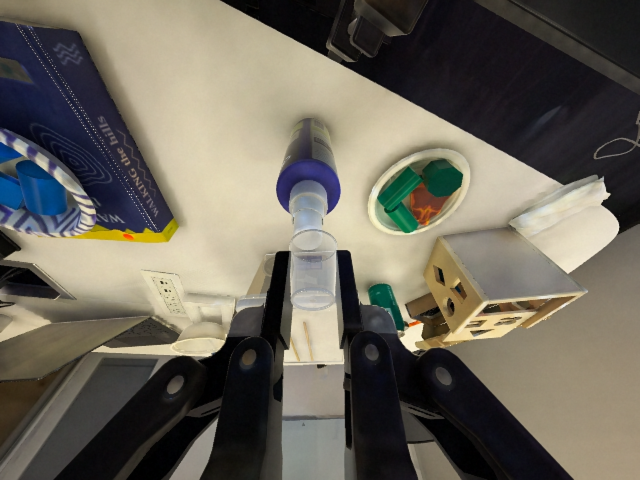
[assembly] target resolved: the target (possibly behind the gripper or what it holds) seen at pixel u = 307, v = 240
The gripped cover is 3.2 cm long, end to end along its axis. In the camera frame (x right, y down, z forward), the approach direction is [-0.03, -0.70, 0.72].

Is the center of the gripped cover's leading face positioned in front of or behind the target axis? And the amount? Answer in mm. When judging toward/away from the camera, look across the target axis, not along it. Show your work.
Leading end at [313, 246], target at [307, 240]
Gap along the axis ≈ 7.5 mm
Pushed straight on, it lands at [313, 237]
Its miss has a component of 3.5 px toward the viewer
Scale that way ≈ 1.26 px/mm
Offset = 3.5 / 1.26 = 2.8 mm
So: 2.8 mm in front
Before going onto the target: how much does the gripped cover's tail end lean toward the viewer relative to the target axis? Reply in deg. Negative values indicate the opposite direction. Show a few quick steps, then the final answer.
Leading end at [313, 246]
30 mm back along its center line: [312, 297]
If it were straight, that would be at [313, 297]
The difference has a component of 0.2 px away from the viewer
At about 1.18 px/mm, that's 0.2 / 1.18 = 0.2 mm
Its tail end leans asin(0.2 / 30) = 0° that way
So: 0
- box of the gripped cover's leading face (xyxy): [289, 228, 337, 261]
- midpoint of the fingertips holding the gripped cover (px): [313, 261]
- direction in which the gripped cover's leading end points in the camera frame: [-0.02, -0.70, 0.71]
